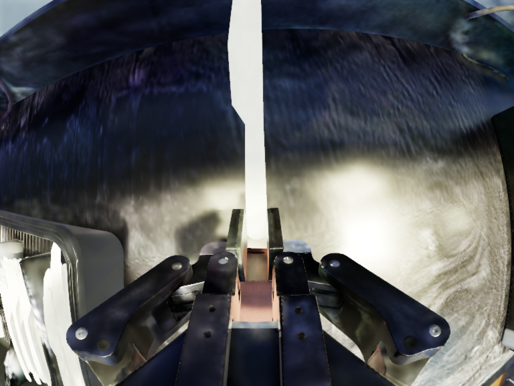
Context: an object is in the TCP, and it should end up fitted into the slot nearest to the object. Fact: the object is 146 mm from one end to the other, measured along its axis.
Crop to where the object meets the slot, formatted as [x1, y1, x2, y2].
[190, 140, 320, 270]
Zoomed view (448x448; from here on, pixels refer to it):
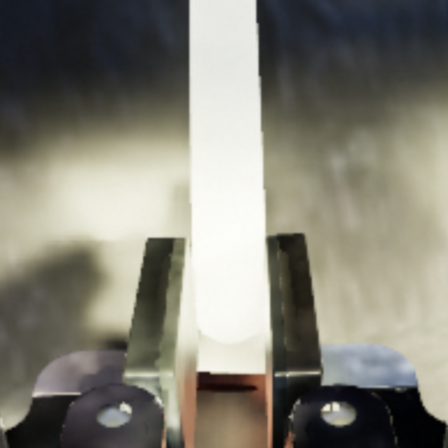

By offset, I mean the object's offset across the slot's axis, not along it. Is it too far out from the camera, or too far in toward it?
Too far out from the camera, 4.1 mm.

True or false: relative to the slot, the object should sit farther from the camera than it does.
False

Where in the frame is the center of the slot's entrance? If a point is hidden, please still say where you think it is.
[220, 387]

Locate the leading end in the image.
[232, 341]

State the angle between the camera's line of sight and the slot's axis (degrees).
50°

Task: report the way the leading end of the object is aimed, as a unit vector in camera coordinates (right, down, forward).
[0.05, 0.90, 0.43]

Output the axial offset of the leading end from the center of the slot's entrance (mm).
7.5 mm

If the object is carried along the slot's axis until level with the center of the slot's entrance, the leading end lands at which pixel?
[230, 373]

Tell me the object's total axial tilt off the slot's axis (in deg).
6°
